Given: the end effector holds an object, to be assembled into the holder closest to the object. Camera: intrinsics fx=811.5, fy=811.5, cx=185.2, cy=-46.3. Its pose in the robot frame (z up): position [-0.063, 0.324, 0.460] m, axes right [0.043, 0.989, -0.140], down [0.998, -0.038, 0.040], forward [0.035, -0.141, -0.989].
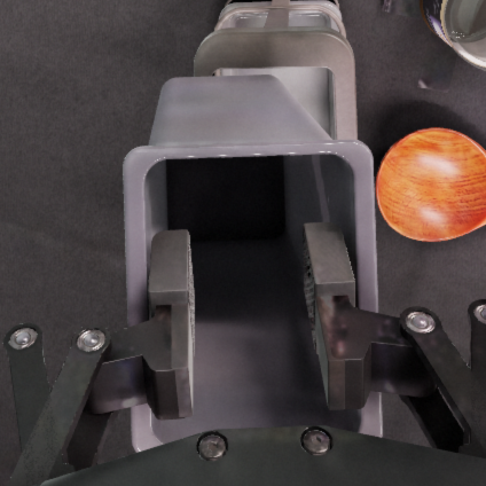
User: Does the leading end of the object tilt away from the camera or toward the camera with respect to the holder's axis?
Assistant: Away
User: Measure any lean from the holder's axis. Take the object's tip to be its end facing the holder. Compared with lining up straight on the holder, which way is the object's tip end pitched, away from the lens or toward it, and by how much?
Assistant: Away from the lens, 5°
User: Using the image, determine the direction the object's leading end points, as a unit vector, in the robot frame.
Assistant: [0.05, -0.14, -0.99]
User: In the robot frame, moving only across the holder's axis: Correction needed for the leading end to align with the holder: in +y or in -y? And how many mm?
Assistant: +y, 17.0 mm
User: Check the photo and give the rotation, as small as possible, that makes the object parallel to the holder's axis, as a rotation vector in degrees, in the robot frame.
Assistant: [8, 3, 0]
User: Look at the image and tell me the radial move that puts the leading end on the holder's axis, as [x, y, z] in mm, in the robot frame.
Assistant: [2.8, 17.0, 0.0]
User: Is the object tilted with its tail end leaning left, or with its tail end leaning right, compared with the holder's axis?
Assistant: Right
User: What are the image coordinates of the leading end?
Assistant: [224, 158]
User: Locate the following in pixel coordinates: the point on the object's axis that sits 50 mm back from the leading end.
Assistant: [232, 200]
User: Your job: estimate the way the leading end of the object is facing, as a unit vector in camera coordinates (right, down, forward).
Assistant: [0.00, 0.01, 1.00]
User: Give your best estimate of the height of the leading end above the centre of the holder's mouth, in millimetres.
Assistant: 20.1 mm
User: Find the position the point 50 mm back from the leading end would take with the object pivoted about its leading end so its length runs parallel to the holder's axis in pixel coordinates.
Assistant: [208, 208]
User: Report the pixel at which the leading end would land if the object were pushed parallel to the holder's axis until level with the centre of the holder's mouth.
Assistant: [229, 143]
